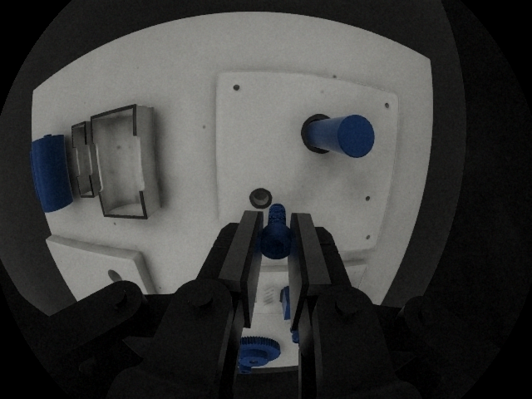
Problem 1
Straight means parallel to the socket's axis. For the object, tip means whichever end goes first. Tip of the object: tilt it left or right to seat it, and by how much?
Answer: Left by 7°
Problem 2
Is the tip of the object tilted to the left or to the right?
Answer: The tip is tilted to the right.
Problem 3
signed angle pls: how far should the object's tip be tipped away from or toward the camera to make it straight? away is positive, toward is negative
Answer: +6°
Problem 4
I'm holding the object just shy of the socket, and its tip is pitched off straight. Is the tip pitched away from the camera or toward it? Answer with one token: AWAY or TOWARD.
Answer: TOWARD
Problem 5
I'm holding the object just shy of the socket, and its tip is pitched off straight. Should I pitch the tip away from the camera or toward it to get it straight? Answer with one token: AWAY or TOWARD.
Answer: AWAY
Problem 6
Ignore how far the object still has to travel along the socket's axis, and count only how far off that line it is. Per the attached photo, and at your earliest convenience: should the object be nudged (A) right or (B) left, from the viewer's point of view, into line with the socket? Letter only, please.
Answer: B
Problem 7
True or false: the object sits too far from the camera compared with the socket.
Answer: True
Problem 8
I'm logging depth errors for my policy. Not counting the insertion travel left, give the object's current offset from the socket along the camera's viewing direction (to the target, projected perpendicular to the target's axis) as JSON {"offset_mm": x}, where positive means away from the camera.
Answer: {"offset_mm": 1.5}
